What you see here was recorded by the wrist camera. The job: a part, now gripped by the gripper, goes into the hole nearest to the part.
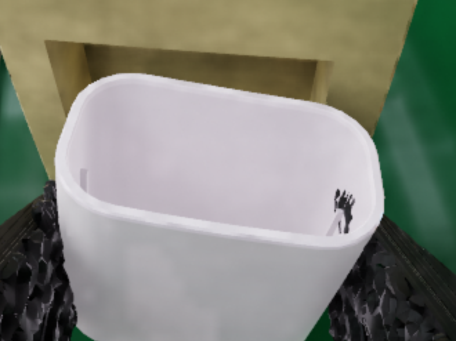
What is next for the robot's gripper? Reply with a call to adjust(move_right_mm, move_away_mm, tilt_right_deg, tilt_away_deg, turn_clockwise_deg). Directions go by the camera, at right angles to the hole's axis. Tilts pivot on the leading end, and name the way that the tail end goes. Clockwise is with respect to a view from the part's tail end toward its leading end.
adjust(-4.9, -0.8, 0, 9, -8)

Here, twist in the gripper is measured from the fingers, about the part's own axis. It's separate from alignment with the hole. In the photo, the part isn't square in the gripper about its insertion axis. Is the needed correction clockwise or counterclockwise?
Counterclockwise

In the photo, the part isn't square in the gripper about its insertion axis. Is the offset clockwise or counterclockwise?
Clockwise

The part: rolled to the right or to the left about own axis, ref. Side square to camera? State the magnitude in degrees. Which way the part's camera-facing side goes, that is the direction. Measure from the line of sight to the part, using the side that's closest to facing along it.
5° right

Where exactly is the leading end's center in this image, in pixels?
(211, 174)

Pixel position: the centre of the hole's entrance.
(189, 133)

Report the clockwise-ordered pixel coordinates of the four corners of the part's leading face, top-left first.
(115, 67), (344, 105), (282, 251), (107, 224)

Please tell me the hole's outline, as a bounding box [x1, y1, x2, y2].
[43, 39, 334, 200]

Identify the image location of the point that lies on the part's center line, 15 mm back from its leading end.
(203, 245)

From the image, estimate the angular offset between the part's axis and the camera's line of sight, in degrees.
50

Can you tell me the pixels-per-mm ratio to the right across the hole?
5.5

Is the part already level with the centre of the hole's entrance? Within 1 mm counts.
no

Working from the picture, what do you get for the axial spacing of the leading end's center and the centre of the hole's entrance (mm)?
7.9

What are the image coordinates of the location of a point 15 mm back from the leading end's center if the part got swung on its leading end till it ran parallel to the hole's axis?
(202, 251)

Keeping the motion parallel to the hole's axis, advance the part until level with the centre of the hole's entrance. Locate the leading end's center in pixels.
(215, 138)

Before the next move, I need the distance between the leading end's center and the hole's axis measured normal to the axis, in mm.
4.9
